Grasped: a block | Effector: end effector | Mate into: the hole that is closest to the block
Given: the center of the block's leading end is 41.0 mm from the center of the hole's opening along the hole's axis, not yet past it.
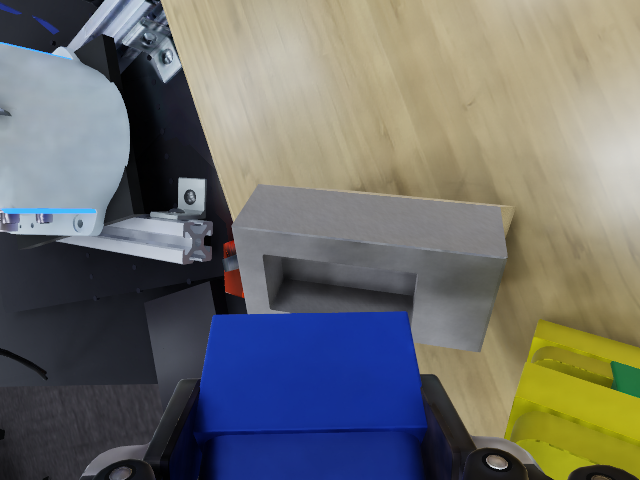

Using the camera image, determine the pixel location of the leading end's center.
(311, 340)
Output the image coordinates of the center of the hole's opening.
(337, 293)
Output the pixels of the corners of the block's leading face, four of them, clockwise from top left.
(212, 314), (408, 310), (396, 362), (226, 365)
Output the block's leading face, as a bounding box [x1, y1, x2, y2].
[212, 310, 408, 365]
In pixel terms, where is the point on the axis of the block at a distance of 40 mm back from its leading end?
(312, 460)
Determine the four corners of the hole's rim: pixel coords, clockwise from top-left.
(262, 254), (418, 273), (410, 330), (269, 309)
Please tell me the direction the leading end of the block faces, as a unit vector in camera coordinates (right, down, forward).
[-0.02, -0.69, 0.72]
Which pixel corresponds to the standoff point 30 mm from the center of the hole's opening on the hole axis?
(323, 346)
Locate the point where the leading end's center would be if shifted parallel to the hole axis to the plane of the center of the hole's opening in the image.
(334, 264)
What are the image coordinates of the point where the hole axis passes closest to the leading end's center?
(316, 370)
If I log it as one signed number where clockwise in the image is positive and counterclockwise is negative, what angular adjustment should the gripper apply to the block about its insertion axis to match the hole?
-2.3°
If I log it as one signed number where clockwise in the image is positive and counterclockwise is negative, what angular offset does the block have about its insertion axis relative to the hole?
2.3°
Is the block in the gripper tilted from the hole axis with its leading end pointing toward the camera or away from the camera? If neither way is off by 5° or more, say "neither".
neither
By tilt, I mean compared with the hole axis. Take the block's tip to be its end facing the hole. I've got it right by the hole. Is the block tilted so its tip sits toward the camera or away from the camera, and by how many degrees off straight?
Tip toward the camera, 3.5°
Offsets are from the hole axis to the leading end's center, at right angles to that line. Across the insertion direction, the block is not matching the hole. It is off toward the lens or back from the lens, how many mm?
Toward the lens, 15.8 mm.
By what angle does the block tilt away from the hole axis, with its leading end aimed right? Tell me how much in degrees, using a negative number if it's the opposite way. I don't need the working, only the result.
-15.0
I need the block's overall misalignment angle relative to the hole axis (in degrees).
15.3°
